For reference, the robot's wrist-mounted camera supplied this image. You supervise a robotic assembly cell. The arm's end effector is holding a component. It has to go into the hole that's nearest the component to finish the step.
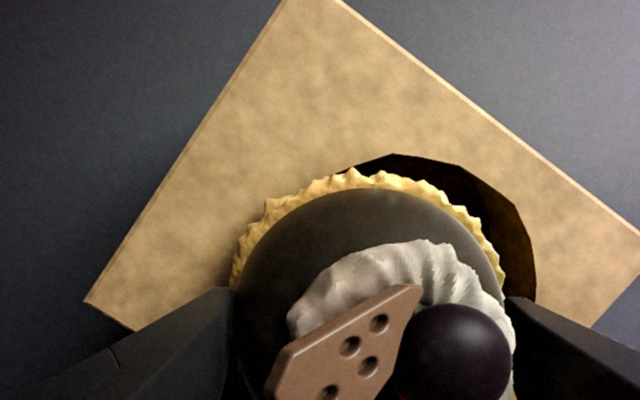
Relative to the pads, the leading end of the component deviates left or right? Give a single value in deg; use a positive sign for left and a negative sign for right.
1
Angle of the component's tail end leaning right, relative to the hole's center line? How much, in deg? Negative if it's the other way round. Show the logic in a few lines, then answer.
Leading end at (360, 301)
30 mm back along its center line: (376, 372)
If it were straight, that would be at (376, 373)
The difference has a component of 0.7 px right
At about 5.61 px/mm, that's 0.7 / 5.61 = 0.1 mm
Its tail end leans asin(0.1 / 30) = 0° that way
So: 0
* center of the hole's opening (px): (398, 290)
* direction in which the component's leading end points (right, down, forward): [-0.02, -0.22, 0.97]
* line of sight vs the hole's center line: 25°
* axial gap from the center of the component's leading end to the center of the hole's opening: 2.6 mm
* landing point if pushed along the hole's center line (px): (359, 296)
